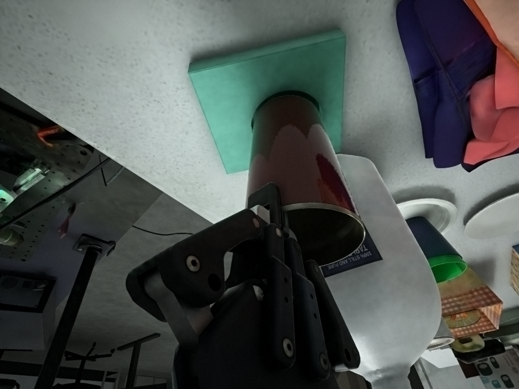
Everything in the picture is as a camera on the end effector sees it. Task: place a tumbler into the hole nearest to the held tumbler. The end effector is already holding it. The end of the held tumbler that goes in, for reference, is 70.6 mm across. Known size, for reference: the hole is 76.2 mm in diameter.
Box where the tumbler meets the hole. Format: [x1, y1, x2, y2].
[130, 20, 430, 320]
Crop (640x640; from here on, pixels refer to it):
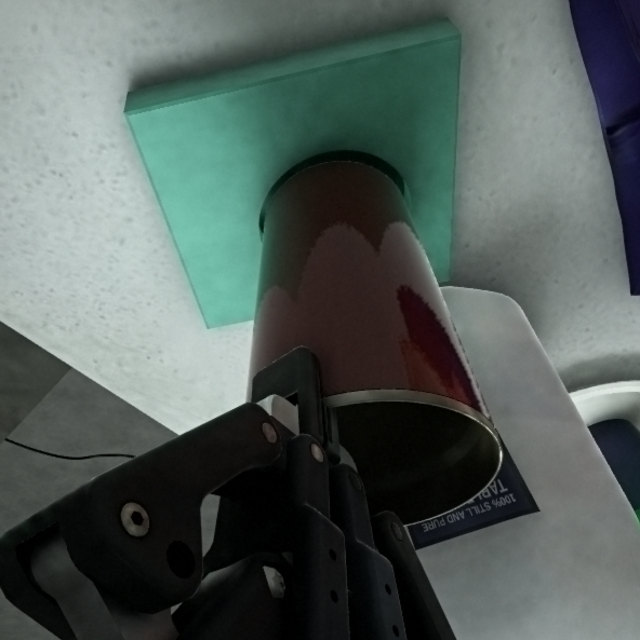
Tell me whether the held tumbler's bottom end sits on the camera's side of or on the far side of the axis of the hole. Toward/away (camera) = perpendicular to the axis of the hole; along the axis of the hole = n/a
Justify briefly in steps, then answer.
Leading end at (334,223), hole at (335,223)
Gap along the axis ≈ 4.7 mm
Pushed straight in, it lands at (333,217)
Its miss has a component of 5.7 px towards the camera
Scale that way ≈ 1.69 px/mm
Offset = 5.7 / 1.69 = 3.4 mm
Answer: Camera's side
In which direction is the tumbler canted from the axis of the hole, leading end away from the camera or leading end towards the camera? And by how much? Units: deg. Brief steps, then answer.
Leading end at (334,223)
50 mm back along its center line: (343,293)
If it were straight, that would be at (352,288)
The difference has a component of 2.2 px away from the camera
At about 1.74 px/mm, that's 2.2 / 1.74 = 1.3 mm
Its back end leans asin(1.3 / 50) = 1° that way, so its leading end points towards the camera
Answer: Towards, 1°
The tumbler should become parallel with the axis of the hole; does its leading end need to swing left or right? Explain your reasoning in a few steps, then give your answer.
Leading end at (334,223)
50 mm back along its center line: (343,293)
If it were straight, that would be at (352,288)
The difference has a component of 9.8 px left
At about 2.34 px/mm, that's 9.8 / 2.34 = 4.2 mm
Its back end leans asin(4.2 / 50) = 5° that way, so its leading end points right
Answer: Left
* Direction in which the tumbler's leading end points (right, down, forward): [-0.02, -0.77, 0.63]
